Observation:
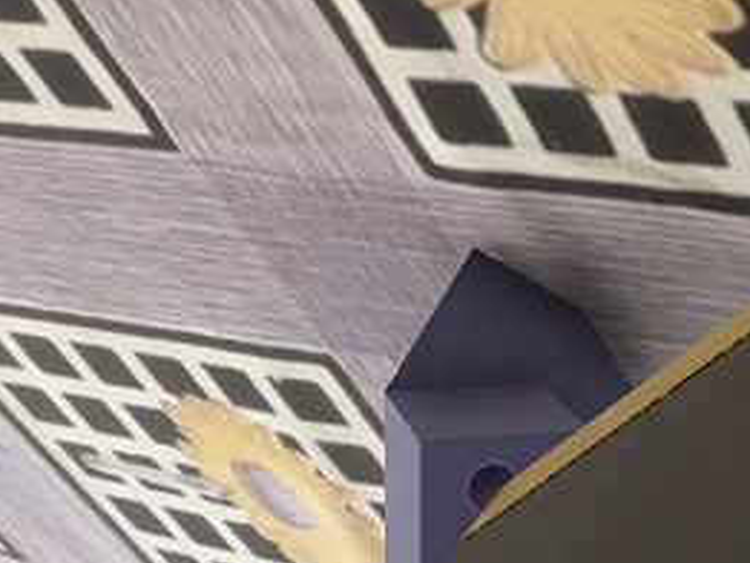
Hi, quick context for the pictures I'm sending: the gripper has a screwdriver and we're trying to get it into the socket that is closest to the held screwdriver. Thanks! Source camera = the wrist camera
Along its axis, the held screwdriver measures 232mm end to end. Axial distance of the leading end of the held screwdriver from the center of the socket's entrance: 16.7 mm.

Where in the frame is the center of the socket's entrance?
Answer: (493,488)
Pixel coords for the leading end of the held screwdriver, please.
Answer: (508,491)
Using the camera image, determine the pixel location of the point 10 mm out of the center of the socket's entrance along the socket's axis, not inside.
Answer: (506,506)
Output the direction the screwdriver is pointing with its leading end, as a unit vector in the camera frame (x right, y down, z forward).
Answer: [-0.33, 0.13, 0.94]
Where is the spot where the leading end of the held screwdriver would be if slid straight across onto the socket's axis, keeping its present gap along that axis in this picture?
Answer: (515,518)
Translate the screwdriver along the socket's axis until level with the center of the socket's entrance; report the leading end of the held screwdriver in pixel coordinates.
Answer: (486,463)
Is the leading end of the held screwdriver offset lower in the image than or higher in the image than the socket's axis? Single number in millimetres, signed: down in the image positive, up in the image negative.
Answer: -3.9
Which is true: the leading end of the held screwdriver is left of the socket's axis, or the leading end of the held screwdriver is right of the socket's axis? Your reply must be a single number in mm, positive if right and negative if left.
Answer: -1.0
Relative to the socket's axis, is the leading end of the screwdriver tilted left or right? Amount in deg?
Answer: Unclear from this view: probably between 22° left and 27° right. A closer look or another angle would help.
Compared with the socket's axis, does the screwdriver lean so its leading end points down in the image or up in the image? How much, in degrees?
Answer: Hard to tell from this view: somewhere between 17° up and 32° down. I'd look again from closer, or from another side.
